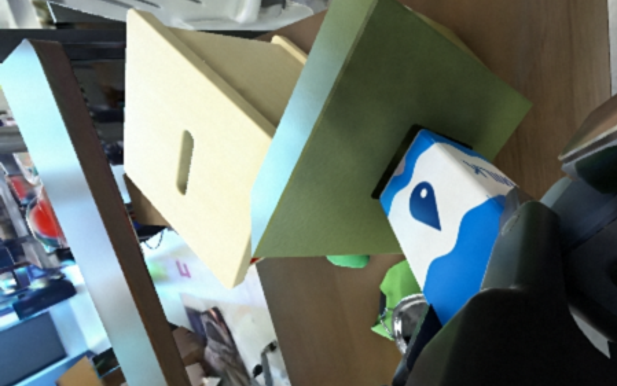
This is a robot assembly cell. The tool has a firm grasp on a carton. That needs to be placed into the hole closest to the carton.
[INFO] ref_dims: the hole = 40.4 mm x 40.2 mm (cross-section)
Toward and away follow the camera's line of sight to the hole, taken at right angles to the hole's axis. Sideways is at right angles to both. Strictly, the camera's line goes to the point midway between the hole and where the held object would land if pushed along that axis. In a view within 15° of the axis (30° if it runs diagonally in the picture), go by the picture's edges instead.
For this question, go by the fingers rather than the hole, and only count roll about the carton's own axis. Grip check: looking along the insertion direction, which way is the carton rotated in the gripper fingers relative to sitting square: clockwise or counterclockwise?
Counterclockwise

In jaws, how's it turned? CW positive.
-2°

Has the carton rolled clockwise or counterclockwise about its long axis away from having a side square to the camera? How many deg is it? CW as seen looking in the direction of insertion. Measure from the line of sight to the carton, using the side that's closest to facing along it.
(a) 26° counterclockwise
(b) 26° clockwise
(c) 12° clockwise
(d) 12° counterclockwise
a

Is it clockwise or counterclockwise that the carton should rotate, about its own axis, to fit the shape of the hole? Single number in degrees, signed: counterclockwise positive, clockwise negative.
1

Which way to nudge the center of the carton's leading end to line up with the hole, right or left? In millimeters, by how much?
1 mm left

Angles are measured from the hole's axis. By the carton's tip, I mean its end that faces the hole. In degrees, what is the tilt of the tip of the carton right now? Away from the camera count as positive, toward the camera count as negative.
+5°

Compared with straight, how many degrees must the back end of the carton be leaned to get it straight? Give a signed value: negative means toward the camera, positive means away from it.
+5°
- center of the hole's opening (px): (424, 171)
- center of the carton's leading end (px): (429, 174)
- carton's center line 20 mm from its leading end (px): (450, 200)
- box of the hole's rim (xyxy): [368, 122, 474, 207]
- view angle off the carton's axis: 44°
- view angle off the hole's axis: 48°
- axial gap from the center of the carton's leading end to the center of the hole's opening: 2 mm
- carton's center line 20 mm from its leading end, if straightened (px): (451, 202)
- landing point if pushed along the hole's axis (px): (427, 171)
